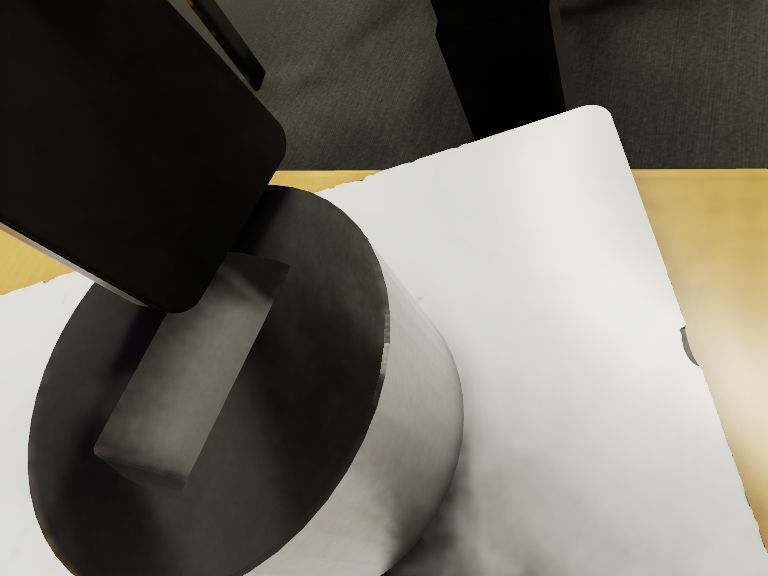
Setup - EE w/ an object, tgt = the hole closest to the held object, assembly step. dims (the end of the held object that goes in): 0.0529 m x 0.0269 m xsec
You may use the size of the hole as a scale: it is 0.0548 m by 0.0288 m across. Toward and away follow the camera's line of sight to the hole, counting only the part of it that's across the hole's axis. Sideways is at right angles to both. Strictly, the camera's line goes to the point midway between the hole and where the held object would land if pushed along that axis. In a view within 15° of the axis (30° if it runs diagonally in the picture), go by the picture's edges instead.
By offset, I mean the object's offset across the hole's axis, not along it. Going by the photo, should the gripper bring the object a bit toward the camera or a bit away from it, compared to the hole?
A bit toward the camera, 18.4 mm.

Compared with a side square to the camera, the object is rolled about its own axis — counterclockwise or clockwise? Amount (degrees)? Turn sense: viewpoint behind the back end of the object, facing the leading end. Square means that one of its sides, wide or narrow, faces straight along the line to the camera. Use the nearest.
16 degrees counterclockwise

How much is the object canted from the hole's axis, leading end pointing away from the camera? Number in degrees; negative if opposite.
-10

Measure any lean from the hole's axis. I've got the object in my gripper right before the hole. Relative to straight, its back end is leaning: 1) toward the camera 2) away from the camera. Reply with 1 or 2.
2

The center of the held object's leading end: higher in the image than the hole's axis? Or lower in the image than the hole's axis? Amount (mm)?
28.6 mm higher

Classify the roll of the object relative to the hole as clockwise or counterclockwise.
clockwise

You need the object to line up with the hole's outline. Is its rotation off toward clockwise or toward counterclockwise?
It's off toward clockwise.

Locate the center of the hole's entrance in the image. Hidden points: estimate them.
(191, 358)

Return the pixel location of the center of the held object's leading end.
(215, 223)

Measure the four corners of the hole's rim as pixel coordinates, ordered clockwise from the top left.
(203, 245), (292, 263), (175, 505), (88, 456)

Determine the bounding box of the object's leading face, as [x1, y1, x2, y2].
[139, 147, 292, 315]

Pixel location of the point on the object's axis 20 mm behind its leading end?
(148, 171)

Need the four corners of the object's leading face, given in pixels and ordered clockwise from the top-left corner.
(231, 148), (292, 147), (194, 315), (139, 297)

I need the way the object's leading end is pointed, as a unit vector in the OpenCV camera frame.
[0.52, 0.49, 0.70]

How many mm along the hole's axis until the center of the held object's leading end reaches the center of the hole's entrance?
3.3 mm
